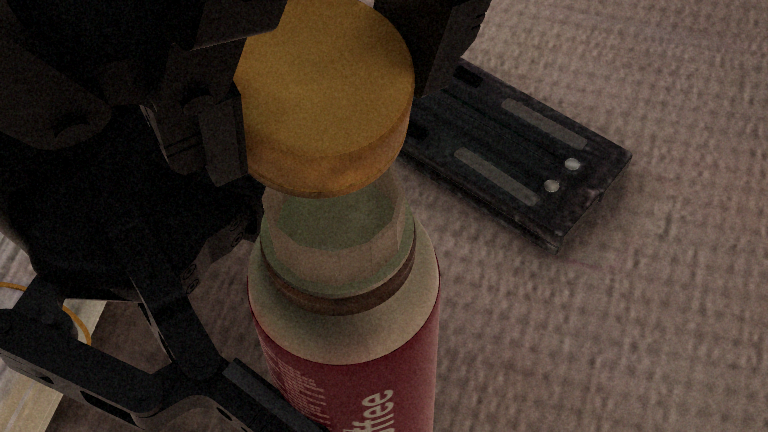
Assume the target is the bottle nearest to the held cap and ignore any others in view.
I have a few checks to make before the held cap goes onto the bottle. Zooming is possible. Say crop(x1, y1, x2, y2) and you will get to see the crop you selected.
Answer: crop(20, 0, 440, 420)
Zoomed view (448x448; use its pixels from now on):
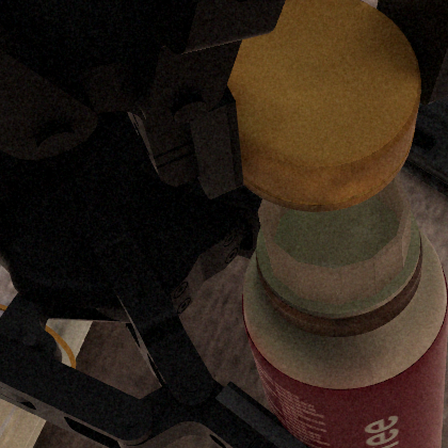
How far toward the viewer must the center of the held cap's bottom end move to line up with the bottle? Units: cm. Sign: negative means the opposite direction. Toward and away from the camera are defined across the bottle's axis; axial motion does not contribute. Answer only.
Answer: +0.28
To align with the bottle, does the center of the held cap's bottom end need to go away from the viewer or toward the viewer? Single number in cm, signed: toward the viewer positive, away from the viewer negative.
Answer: +0.28
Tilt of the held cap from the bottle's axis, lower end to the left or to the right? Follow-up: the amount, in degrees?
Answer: left, 5°
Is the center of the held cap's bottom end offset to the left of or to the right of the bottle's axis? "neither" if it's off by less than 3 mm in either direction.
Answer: neither
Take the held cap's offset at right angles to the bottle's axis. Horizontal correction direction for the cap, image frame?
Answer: right
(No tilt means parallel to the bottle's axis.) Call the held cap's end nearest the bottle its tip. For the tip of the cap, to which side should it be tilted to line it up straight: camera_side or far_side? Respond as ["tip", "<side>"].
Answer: ["tip", "camera_side"]
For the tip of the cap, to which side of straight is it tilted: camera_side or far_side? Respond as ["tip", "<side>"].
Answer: ["tip", "far_side"]
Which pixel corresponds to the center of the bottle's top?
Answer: (334, 209)
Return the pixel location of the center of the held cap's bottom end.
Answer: (315, 121)
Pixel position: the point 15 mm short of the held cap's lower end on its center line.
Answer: (316, 82)
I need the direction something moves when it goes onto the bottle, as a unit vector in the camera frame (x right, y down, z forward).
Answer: [0.02, 0.55, 0.83]
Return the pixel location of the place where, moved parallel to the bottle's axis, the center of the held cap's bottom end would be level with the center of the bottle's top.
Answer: (325, 200)
